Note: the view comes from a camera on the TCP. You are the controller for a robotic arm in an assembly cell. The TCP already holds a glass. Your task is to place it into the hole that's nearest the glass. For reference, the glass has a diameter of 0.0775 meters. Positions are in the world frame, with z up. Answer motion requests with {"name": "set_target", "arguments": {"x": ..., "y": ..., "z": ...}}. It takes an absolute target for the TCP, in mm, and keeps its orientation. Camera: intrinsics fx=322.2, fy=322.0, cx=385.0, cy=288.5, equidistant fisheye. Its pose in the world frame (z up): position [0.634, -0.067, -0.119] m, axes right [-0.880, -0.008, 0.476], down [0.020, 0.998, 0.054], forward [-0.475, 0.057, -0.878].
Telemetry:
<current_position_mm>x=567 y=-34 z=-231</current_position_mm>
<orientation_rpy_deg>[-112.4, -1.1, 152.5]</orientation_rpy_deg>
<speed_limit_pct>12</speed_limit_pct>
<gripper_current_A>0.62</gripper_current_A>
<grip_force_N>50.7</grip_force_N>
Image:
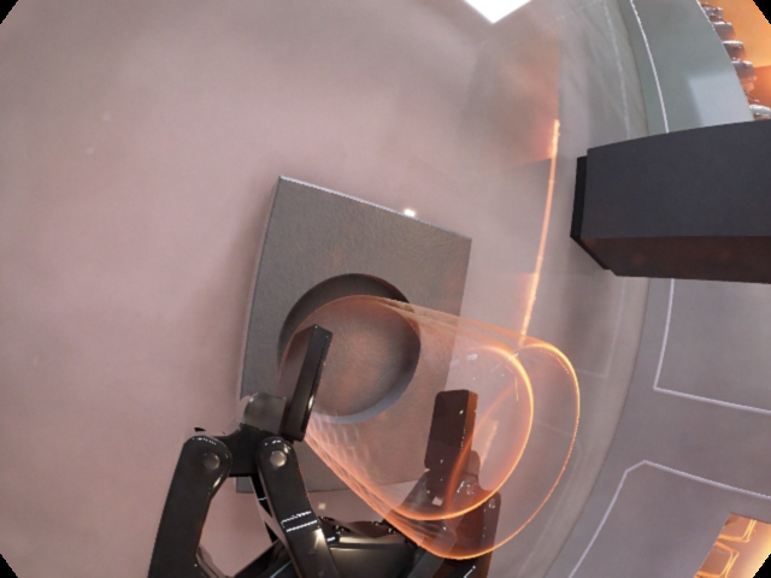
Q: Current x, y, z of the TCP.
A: x=567 y=-34 z=-231
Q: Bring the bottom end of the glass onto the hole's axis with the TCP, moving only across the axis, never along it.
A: {"name": "set_target", "arguments": {"x": 564, "y": -43, "z": -231}}
